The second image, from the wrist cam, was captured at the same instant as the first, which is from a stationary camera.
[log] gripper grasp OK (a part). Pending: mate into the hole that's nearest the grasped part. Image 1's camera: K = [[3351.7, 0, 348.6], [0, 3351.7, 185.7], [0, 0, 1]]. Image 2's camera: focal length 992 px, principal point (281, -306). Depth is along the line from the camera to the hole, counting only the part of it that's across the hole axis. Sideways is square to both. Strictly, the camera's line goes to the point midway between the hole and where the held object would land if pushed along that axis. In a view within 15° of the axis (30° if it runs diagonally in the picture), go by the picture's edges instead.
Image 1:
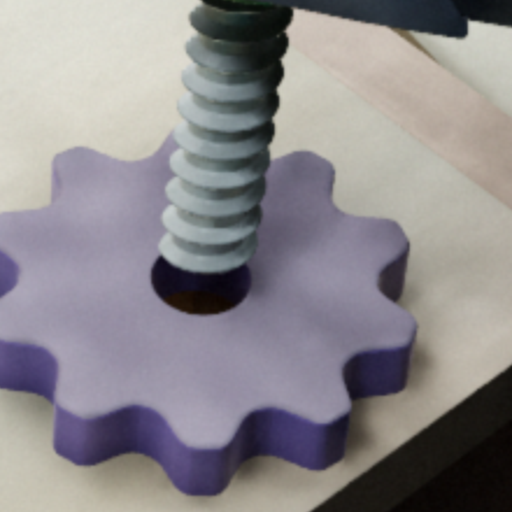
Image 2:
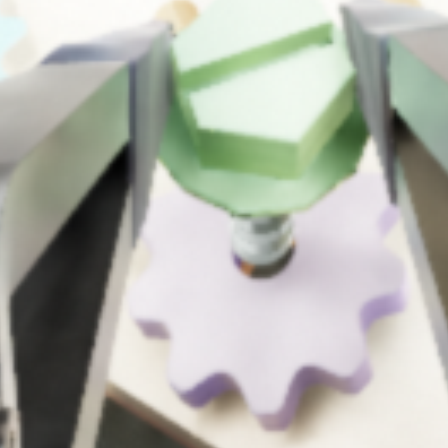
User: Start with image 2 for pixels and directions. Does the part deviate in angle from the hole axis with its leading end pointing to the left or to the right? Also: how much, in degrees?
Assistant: left, 10.3°
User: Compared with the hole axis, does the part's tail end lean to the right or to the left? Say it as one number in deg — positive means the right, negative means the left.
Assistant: 10.3
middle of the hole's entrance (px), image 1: (201, 277)
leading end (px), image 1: (203, 256)
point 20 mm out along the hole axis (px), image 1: (211, 159)
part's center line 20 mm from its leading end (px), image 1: (223, 116)
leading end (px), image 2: (258, 235)
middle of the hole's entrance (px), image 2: (263, 244)
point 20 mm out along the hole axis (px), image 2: (240, 193)
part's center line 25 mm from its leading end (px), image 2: (258, 167)
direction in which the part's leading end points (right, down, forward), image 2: [-0.01, 0.79, 0.61]
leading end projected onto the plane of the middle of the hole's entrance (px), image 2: (262, 244)
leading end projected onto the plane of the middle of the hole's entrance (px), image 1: (201, 277)
